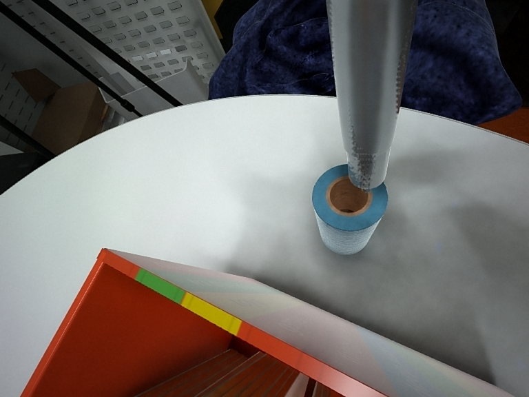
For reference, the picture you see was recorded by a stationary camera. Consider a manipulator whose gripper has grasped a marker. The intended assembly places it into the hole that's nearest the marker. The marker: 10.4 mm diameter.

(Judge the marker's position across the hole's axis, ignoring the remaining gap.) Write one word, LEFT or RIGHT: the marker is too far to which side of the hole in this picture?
RIGHT

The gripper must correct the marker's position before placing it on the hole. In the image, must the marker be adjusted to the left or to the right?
To the left

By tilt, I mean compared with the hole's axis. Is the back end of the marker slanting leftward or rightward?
It slants leftward.
